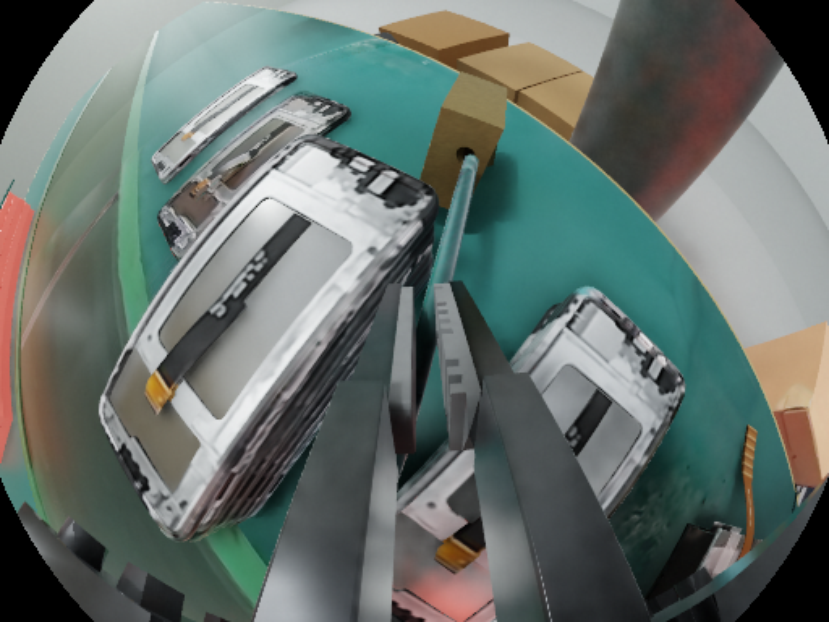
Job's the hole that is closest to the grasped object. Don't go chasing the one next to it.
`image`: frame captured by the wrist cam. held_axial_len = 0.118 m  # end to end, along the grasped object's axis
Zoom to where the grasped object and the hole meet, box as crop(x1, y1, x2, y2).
crop(400, 70, 570, 240)
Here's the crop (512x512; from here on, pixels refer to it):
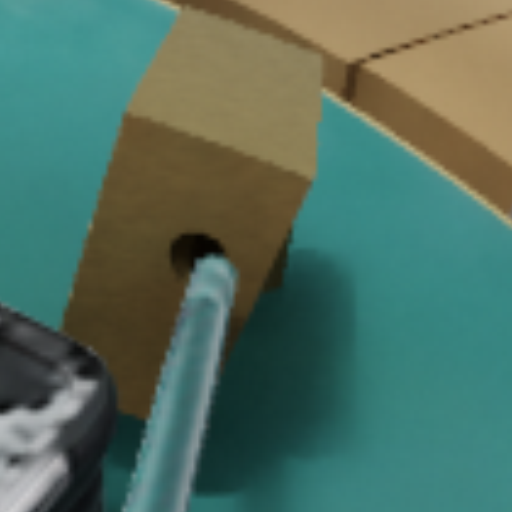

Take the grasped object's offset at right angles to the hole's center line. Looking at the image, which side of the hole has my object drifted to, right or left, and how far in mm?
Right, 2.6 mm

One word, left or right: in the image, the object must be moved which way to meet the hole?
left

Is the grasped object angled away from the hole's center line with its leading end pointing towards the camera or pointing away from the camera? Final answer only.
towards

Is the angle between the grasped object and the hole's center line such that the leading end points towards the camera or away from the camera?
towards

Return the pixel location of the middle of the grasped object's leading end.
(217, 272)

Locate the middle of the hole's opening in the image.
(198, 261)

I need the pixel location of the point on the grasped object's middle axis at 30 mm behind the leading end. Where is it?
(175, 441)

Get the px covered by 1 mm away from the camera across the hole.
6.3

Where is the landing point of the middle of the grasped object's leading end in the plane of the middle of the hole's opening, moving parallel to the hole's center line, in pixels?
(221, 256)
